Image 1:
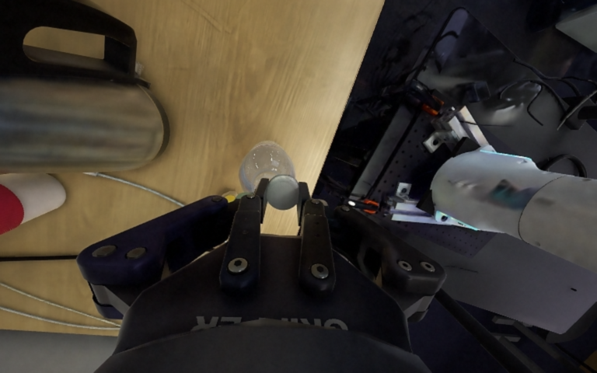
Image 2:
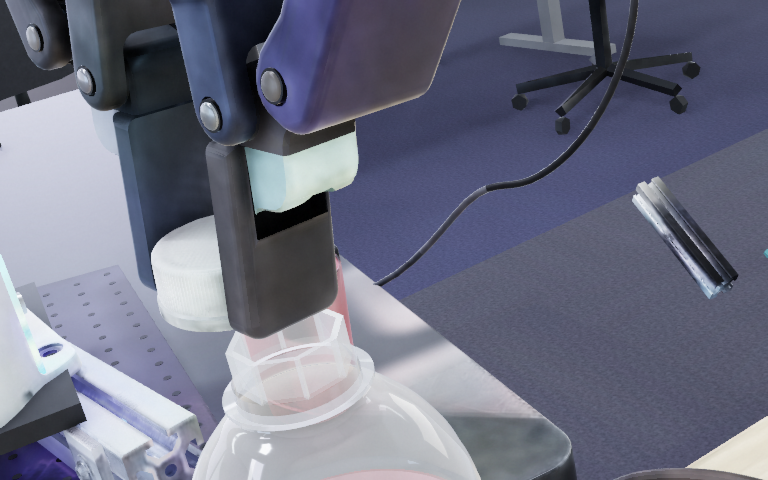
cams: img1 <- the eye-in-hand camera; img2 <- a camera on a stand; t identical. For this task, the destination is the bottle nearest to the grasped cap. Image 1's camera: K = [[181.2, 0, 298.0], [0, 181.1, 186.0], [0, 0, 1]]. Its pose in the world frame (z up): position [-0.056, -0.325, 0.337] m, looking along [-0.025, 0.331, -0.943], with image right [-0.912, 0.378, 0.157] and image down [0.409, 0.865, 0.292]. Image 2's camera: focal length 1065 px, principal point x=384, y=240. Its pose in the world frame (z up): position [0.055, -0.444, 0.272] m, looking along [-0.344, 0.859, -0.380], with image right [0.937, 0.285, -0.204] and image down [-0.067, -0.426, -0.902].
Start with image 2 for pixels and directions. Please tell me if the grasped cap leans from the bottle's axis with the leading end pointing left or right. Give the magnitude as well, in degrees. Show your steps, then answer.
Leading end at x=232, y=294
10 mm back along its center line: x=222, y=250
If it were straight, that would be at x=219, y=249
The difference has a component of 3.4 px right
At about 5.18 px/mm, that's 3.4 / 5.18 = 0.7 mm
Its tail end leans asin(0.7 / 10) = 4° that way, so its leading end points left
So: Left, 4 deg
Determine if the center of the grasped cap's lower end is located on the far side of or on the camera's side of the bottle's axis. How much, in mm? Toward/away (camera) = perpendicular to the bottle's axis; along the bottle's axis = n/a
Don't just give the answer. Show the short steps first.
Image 2: leading end at x=232, y=294, bottle at x=284, y=334
Image 1: leading end at x=283, y=190, bottle at x=267, y=188
Let g be the gap along the axis, d the offset away from image 2's camera, and s the offset to the right in image 2
s ≈ -7.7 mm
In image 2 it looks 10.3 mm out along the axis: 0.9 g + 0.44 d + 0.01 s = 10.3
In image 1 it looks 13.3 mm across the axis (right is positive): 0.83 d - 0.56 s = 13.3
Solving: g = 6.2 mm, d = 10.8 mm
So: Far side, 10.8 mm
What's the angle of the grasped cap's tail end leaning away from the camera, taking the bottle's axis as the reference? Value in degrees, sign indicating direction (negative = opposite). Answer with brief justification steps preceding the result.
If it were straight, the grasped cap would be seen about 67° from end-on
It's seen about 63° from end-on
Its tail end leans 67 - 63 = 4° towards the camera, so its leading end points away from the camera
So: -4
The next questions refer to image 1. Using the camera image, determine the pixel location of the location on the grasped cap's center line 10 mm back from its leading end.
x=283, y=194
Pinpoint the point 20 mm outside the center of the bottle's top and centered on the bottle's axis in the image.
x=267, y=195
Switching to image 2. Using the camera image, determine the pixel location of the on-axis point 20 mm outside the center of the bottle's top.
x=259, y=240
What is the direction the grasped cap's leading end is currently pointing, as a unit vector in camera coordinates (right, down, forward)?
[0.13, 0.89, 0.43]
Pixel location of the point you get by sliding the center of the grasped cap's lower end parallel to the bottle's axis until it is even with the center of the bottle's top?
x=240, y=322
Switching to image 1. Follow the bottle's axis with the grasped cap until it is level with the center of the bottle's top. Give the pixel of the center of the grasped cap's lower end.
x=282, y=187
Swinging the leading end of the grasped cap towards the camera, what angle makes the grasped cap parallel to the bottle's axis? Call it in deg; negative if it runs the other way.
0
